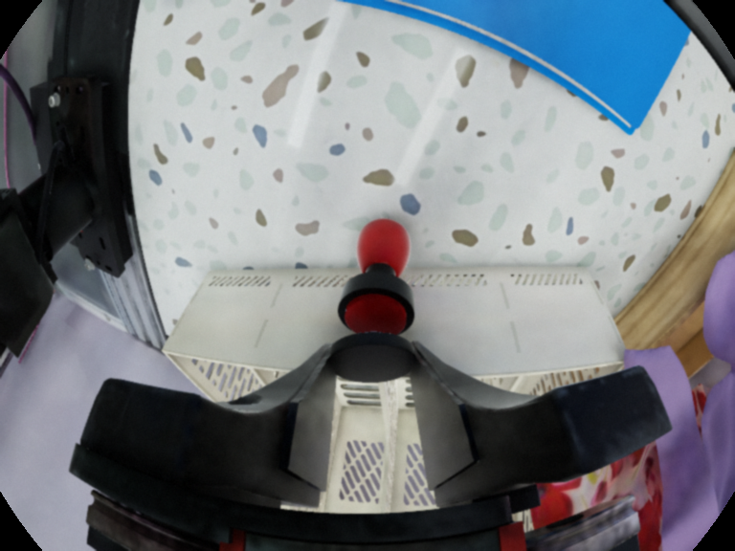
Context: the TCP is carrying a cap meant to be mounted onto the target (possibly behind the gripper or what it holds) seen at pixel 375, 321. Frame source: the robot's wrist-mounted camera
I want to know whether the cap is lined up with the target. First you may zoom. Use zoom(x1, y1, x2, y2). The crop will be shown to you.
zoom(300, 260, 420, 380)
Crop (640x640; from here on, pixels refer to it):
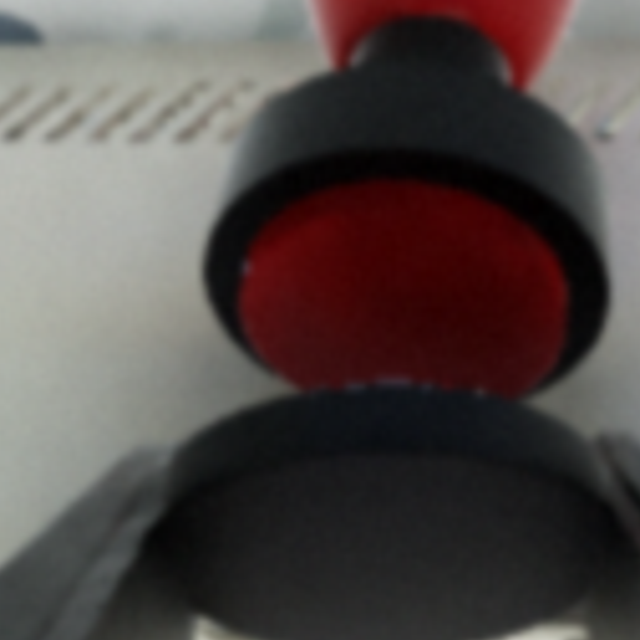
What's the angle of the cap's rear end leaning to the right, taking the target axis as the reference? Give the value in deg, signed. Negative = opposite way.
7
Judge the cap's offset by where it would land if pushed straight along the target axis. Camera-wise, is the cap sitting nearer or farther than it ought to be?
farther
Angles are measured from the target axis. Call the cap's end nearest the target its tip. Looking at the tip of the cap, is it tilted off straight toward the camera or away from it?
Toward
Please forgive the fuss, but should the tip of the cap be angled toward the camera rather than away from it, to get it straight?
No
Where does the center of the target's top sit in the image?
(401, 326)
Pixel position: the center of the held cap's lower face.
(383, 502)
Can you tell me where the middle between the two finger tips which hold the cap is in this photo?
(380, 388)
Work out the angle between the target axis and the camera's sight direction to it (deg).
51°
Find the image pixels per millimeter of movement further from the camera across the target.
6.8
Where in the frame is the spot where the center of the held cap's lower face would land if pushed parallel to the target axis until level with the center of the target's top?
(401, 347)
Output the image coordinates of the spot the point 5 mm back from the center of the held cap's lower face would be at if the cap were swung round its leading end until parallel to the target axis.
(377, 550)
